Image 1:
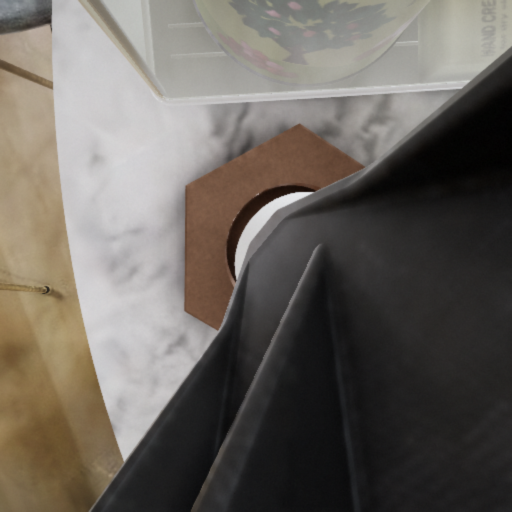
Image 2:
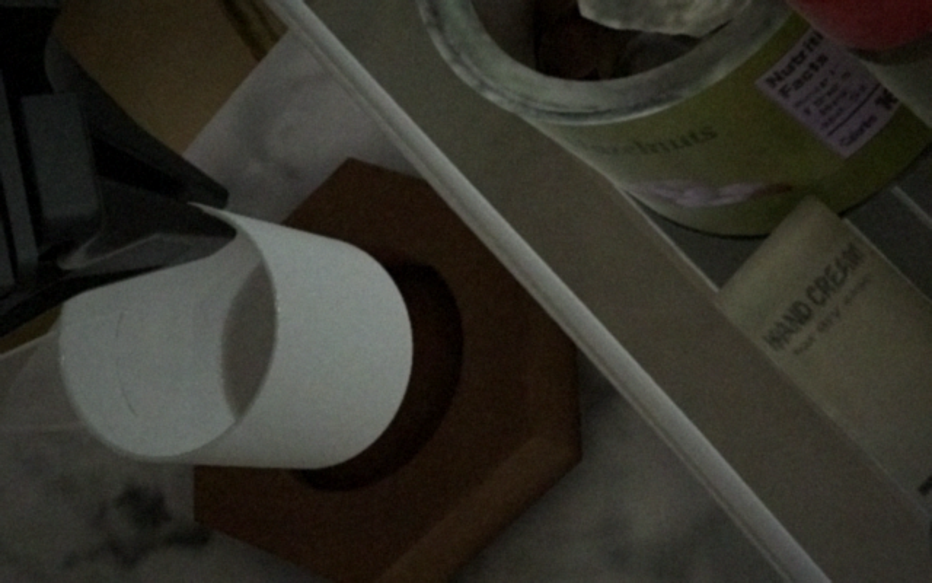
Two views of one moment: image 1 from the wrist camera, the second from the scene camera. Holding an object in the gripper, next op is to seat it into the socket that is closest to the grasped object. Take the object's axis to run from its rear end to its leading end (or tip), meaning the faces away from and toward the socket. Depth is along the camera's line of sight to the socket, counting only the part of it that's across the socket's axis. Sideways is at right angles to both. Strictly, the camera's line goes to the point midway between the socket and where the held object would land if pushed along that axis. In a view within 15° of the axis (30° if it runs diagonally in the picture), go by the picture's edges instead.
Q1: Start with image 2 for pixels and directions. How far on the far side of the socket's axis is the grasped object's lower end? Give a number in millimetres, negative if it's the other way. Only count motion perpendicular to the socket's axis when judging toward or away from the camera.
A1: 0
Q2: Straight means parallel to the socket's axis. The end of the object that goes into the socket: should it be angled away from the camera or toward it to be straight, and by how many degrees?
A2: Toward the camera, 8.2°
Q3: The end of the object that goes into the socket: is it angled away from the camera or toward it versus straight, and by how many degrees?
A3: Away from the camera, 8.2°
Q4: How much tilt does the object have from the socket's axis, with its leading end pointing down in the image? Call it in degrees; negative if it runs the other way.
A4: -10.8
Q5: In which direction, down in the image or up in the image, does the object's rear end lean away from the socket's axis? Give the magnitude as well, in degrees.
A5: 10.8° down
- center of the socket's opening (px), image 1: [293, 252]
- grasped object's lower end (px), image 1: [299, 259]
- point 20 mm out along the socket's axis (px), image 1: [303, 260]
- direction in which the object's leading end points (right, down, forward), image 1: [-0.23, -0.23, 0.94]
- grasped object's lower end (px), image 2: [317, 353]
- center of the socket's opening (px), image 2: [353, 367]
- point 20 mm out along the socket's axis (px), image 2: [293, 336]
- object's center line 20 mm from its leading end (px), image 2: [257, 345]
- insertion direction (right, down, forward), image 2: [0.53, 0.31, 0.79]
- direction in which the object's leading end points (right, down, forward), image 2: [0.50, 0.09, 0.86]
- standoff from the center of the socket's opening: 12 mm
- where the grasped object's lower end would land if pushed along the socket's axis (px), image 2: [351, 371]
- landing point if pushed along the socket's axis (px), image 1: [294, 255]
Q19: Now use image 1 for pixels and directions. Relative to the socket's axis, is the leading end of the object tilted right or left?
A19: left
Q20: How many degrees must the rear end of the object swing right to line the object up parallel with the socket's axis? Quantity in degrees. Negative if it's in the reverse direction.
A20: -11.6
